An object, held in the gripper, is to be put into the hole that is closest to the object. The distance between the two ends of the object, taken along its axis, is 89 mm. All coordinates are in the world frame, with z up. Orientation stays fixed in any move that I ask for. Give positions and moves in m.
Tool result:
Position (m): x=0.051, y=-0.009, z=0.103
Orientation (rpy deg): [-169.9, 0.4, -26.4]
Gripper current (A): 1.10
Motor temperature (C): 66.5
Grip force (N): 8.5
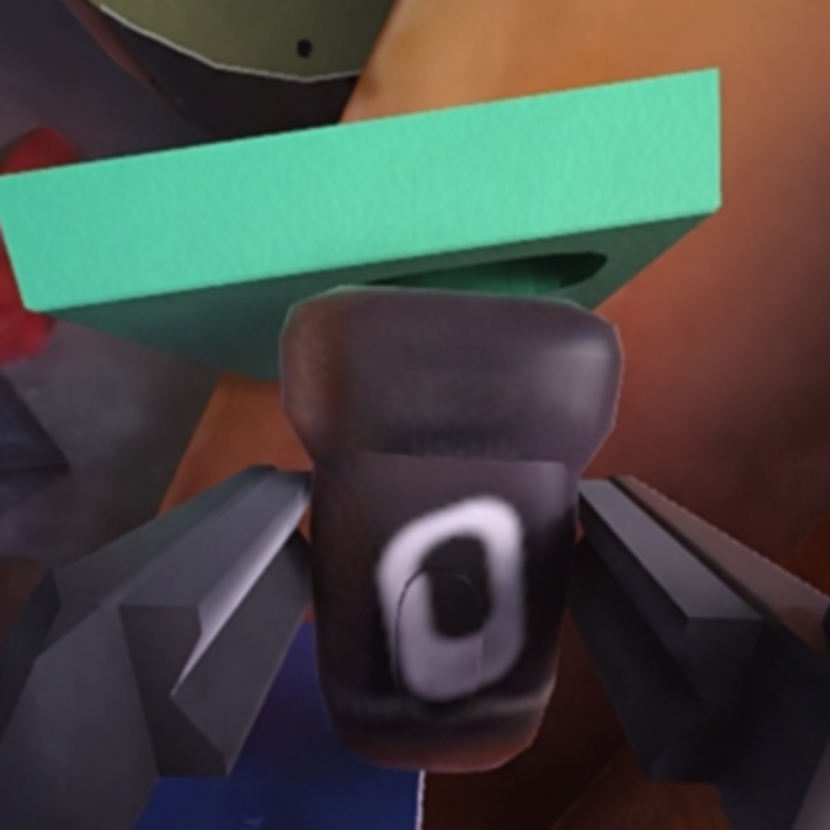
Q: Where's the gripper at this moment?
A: x=0.051, y=-0.009, z=0.103
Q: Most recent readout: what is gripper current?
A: 1.10 A
